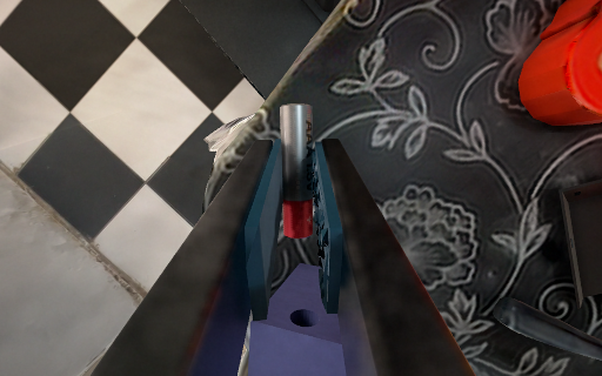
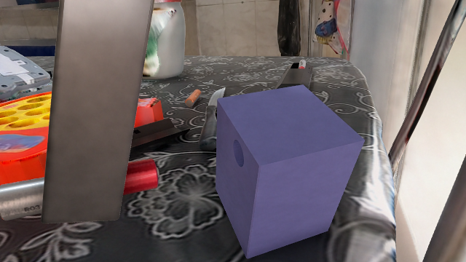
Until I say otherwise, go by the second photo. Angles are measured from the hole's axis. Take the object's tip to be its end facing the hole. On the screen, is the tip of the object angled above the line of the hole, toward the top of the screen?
No
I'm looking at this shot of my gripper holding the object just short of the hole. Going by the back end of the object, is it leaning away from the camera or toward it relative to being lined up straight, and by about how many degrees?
Toward the camera, 6.0°
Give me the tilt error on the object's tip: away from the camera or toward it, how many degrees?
Away from the camera, 6.0°
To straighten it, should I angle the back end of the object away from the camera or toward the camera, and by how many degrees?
Away from the camera, 6.0 degrees
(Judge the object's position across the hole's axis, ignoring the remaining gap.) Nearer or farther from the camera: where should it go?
farther
